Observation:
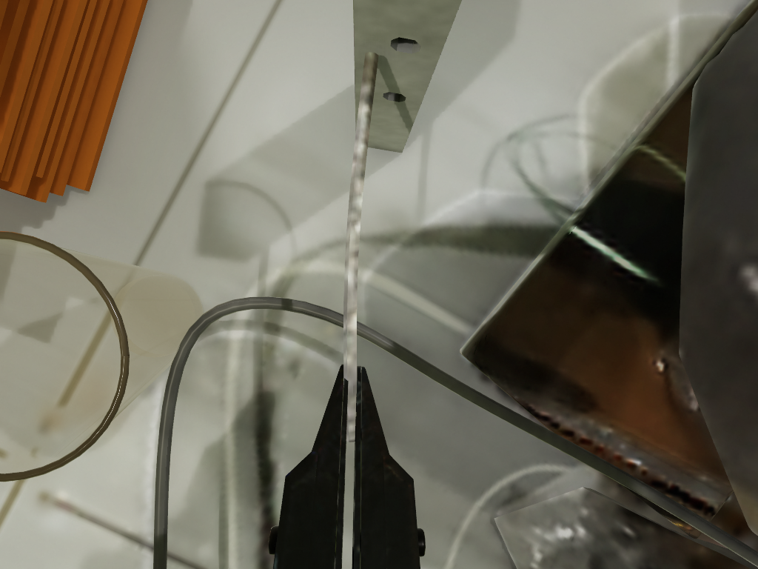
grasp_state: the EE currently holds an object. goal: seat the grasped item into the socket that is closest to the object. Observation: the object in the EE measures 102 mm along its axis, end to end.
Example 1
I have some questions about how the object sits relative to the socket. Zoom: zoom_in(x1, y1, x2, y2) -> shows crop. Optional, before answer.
zoom_in(280, 0, 450, 170)
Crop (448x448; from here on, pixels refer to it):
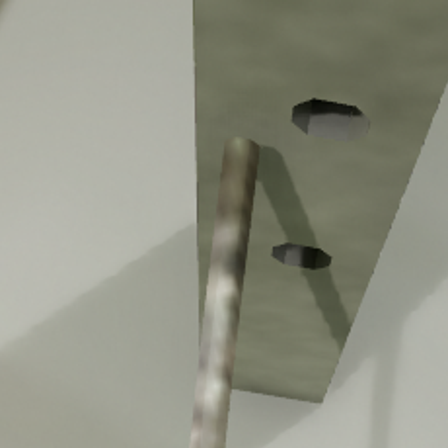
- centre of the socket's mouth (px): [330, 120]
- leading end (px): [241, 145]
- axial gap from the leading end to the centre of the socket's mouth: 3 mm
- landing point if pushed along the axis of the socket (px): [246, 114]

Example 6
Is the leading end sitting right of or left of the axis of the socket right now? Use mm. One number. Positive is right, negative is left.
-8

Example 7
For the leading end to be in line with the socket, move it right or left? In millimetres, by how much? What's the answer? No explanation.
right, 8 mm

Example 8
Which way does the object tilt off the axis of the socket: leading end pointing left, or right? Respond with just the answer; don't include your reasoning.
left

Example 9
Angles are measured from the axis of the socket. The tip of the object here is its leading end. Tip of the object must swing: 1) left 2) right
2

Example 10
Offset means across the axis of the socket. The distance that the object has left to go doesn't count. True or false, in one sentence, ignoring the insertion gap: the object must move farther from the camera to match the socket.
False, it must not move farther from the camera.

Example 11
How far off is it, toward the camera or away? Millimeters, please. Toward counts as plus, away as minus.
-2 mm
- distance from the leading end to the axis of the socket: 8 mm
